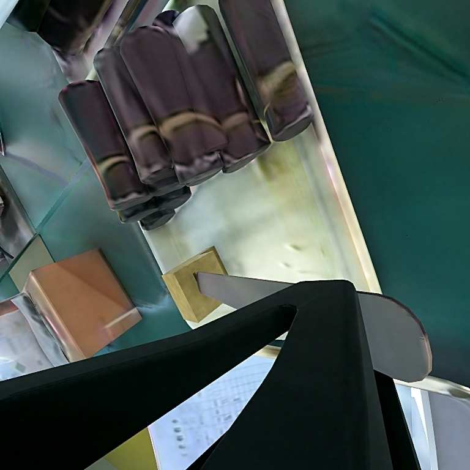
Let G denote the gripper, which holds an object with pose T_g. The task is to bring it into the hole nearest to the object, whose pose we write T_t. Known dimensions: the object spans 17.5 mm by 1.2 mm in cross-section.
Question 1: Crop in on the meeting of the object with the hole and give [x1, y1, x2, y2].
[180, 210, 290, 320]
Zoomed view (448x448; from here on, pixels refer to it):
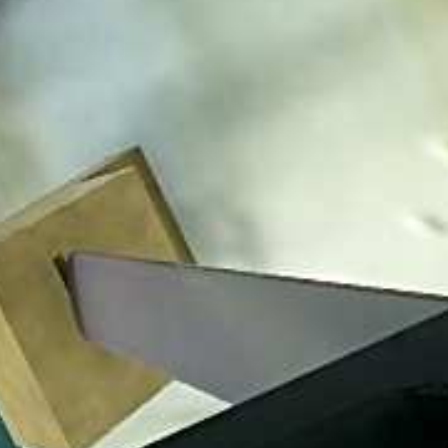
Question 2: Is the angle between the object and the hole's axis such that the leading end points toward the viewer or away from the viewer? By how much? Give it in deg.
away, 10°
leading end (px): [71, 292]
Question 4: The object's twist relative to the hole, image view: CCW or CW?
CW
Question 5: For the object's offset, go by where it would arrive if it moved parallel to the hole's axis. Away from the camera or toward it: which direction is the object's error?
Toward the camera.
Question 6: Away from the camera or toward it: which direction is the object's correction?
Away from the camera.
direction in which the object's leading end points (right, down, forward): [-0.44, 0.12, 0.89]
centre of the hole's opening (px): [76, 295]
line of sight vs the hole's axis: 26°
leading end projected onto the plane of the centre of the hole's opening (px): [54, 294]
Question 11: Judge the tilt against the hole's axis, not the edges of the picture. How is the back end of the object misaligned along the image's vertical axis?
Tilted down
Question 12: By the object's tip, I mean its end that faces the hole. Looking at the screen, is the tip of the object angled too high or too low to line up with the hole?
Too high
